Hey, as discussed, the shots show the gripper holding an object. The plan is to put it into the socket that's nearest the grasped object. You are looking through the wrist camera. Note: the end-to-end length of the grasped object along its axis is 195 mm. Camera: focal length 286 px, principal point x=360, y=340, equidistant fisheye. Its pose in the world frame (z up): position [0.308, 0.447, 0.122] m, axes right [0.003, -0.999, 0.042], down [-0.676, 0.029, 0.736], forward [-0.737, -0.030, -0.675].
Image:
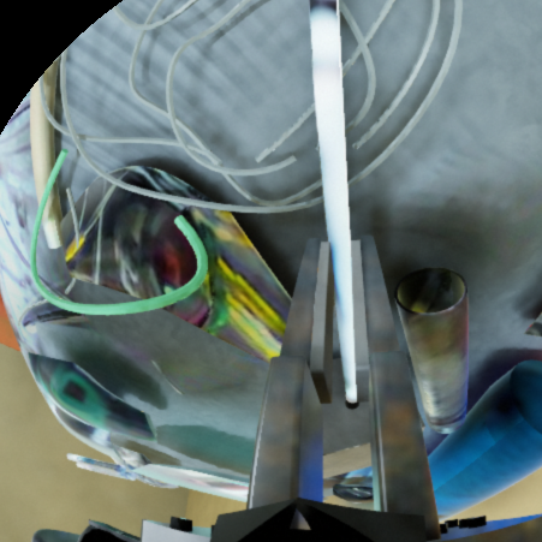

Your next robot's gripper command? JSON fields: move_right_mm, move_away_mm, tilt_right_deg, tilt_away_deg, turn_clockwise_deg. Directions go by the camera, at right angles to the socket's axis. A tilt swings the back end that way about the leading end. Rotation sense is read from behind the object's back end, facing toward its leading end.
{"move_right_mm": -0.5, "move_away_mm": -3.2, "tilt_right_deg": 2, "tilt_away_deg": 0, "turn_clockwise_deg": 0}

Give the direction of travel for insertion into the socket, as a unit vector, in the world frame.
[-1.00, 0.00, 0.00]

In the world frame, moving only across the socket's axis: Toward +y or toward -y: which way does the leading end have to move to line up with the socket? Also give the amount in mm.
+y, 0.5 mm

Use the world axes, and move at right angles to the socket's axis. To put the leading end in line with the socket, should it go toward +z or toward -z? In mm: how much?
+z, 3.3 mm

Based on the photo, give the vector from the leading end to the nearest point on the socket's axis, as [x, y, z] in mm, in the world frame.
[0.0, 0.5, 3.3]

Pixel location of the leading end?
x=352, y=398

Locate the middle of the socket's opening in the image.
x=352, y=402

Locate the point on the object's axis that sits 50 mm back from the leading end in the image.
x=347, y=341

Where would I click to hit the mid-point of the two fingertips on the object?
x=341, y=260

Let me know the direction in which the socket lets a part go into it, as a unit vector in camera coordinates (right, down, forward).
[0.00, 0.68, 0.74]

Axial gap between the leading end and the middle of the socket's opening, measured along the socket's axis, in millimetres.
0.3 mm

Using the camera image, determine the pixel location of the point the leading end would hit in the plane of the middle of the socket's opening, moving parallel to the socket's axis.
x=352, y=398

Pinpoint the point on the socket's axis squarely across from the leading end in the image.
x=352, y=402

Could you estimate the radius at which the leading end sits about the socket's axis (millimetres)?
3.3 mm

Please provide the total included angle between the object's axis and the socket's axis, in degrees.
2 degrees
